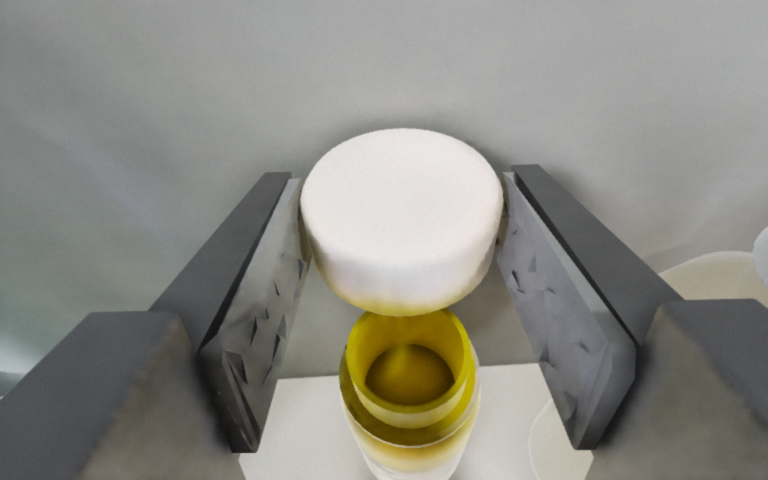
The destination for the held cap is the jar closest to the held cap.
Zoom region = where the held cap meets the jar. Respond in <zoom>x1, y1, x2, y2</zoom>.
<zoom>200, 100, 560, 460</zoom>
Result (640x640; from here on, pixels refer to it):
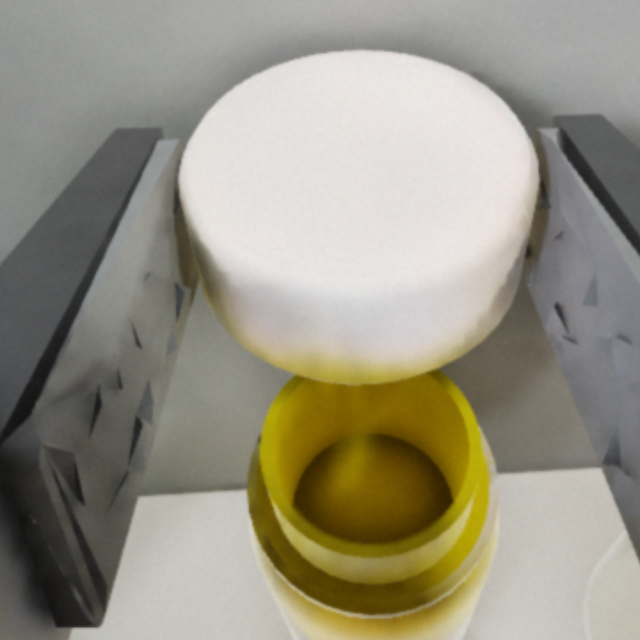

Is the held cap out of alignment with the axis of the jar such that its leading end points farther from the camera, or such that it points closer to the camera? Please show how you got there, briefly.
If it were straight, the held cap would be seen about 39° from end-on
It's seen about 41° from end-on
Its back end leans 41 - 39 = 2° farther from the camera, so its leading end points closer to the camera
Final answer: closer

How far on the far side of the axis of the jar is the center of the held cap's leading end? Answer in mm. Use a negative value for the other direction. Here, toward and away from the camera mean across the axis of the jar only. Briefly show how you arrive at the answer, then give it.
Leading end at (358, 253), jar at (369, 442)
Gap along the axis ≈ 23.7 mm
Pushed straight on, it lands at (364, 371)
Its miss has a component of 70.5 px farther from the camera
Scale that way ≈ 7.53 px/mm
Offset = 70.5 / 7.53 = 9.4 mm
Final answer: 9.4

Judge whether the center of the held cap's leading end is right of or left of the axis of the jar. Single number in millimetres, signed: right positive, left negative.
-0.3

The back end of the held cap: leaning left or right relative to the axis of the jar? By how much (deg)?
right, 1°

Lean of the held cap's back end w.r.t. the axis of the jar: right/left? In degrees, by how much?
right, 1°
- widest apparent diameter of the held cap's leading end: 319 px
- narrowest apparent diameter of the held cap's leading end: 241 px
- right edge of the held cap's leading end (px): (516, 248)
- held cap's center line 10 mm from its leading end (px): (357, 180)
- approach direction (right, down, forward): [0.06, 0.63, 0.77]
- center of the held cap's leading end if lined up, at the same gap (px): (364, 333)
